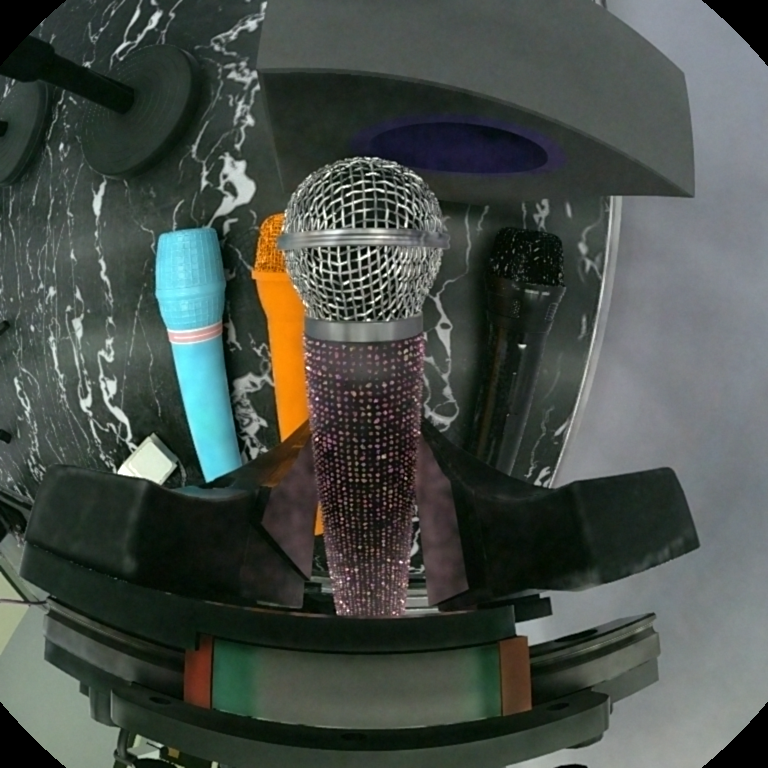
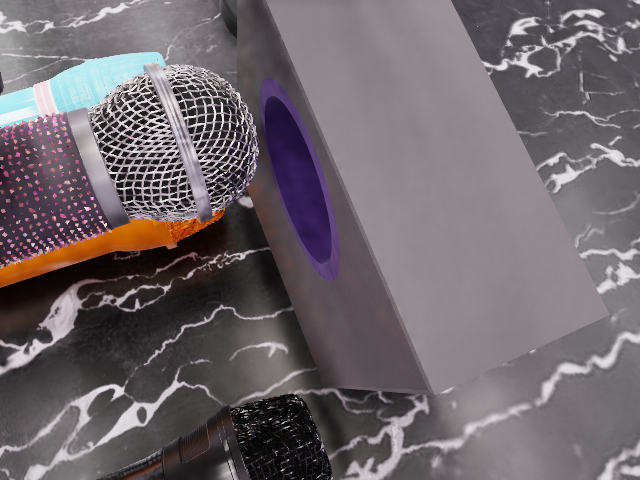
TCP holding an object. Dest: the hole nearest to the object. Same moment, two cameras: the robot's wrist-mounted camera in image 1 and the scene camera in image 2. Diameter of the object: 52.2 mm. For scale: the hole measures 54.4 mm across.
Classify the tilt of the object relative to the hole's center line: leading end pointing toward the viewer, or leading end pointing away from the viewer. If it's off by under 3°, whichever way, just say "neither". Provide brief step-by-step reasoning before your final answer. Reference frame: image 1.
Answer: If it were straight, the object would be seen about 76° from end-on
It's seen about 75° from end-on
Its back end leans 76 - 75 = 1° toward the viewer, so its leading end points away from the viewer
So: neither
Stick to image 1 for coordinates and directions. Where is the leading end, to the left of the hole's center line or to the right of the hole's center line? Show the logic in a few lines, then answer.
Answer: Leading end at (363, 160), hole at (457, 153)
Gap along the axis ≈ 3.9 mm
Pushed straight in, it lands at (363, 148)
Its miss has a component of 94.7 px to the left
Scale that way ≈ 3.34 px/mm
Offset = 94.7 / 3.34 = 28.4 mm
So: Left
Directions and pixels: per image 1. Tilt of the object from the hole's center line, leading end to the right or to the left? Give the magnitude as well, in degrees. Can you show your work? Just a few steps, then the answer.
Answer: Leading end at (363, 160)
50 mm back along its center line: (363, 317)
If it were straight, that would be at (359, 317)
The difference has a component of 3.8 px to the right
At about 3.14 px/mm, that's 3.8 / 3.14 = 1.2 mm
Its back end leans asin(1.2 / 50) = 1° that way, so its leading end points to the left
So: Left, 1°
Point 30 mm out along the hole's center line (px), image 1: (454, 246)
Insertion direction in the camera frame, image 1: [0.03, -0.92, -0.39]
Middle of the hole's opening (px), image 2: (295, 183)
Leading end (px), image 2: (252, 123)
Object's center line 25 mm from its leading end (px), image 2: (180, 145)
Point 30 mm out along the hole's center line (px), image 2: (203, 213)
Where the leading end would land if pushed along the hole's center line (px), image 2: (263, 120)
